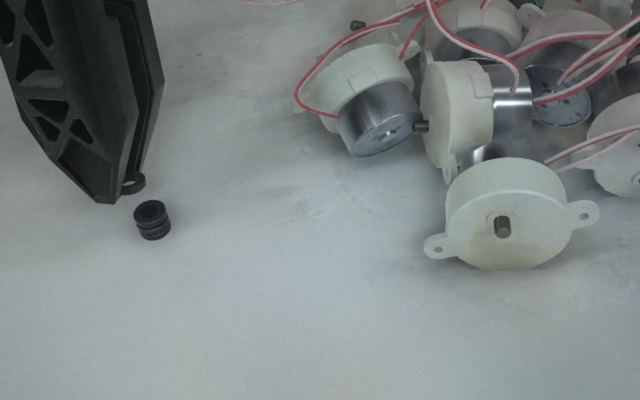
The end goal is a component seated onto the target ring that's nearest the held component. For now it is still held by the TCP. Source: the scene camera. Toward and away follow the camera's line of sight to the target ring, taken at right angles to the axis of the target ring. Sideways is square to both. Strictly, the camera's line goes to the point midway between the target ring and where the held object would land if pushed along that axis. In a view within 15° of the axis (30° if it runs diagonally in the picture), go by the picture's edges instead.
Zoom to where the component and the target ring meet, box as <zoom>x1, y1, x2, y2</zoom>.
<zoom>90, 150, 190, 250</zoom>
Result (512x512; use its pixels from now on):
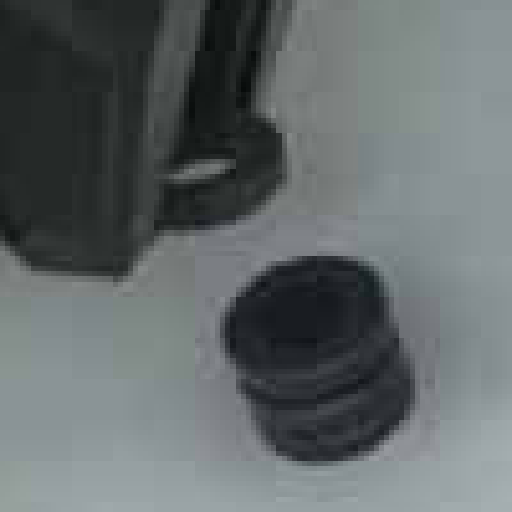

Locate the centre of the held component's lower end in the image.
(203, 185)

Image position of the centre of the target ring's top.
(303, 312)

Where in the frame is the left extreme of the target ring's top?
(222, 344)

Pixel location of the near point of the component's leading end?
(222, 229)

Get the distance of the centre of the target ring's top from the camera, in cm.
21.6 cm

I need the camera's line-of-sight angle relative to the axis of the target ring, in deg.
46

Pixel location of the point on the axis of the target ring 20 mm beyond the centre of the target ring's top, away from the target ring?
(201, 58)

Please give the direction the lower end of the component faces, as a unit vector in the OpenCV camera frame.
[0.08, 0.81, 0.58]

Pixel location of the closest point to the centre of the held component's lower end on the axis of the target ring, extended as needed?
(256, 195)

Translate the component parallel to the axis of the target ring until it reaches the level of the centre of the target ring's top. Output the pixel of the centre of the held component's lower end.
(252, 302)

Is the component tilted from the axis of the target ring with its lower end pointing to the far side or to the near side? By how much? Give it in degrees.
10° to the near side

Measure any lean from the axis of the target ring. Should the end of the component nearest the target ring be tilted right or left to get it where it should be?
right

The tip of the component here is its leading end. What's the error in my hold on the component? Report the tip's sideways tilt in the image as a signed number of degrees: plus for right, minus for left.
-6°

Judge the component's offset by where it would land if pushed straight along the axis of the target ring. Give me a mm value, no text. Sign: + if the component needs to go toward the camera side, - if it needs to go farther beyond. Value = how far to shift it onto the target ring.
2.3

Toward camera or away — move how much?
2.3 mm toward the camera.
